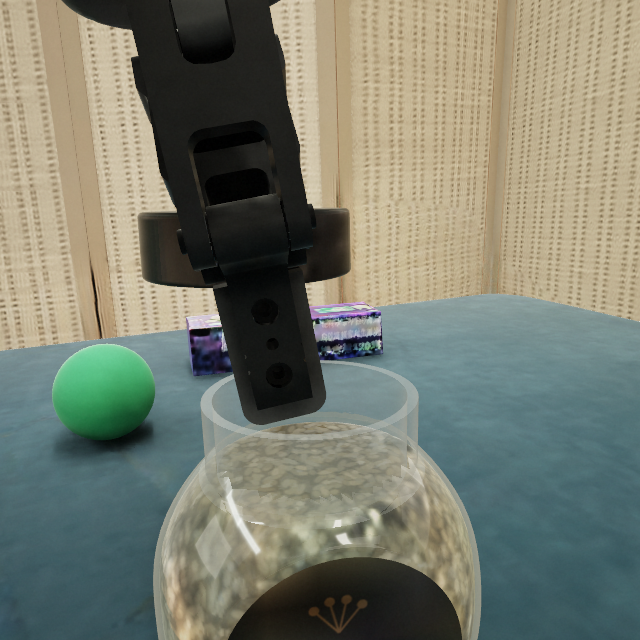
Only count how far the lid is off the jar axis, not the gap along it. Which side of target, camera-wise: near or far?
Far.

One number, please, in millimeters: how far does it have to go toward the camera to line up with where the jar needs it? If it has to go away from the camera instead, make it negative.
+30.0 mm

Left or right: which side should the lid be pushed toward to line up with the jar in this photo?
right

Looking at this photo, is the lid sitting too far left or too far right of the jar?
It's sitting too far left.
